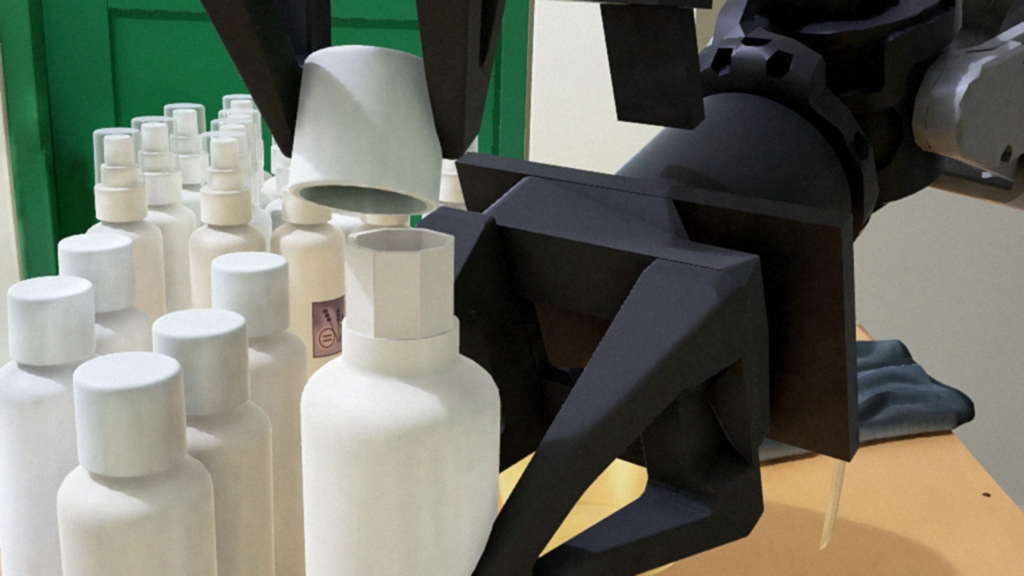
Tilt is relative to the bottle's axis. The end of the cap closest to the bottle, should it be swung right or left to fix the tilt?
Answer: It should be swung right.

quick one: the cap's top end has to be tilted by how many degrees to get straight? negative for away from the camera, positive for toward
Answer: +23°

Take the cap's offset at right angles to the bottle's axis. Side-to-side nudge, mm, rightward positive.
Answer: 6.4 mm

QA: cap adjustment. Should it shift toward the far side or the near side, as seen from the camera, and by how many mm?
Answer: Far side, 6.4 mm

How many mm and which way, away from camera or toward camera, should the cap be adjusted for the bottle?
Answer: 6.4 mm away from the camera.

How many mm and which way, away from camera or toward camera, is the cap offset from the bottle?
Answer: 6.4 mm toward the camera.
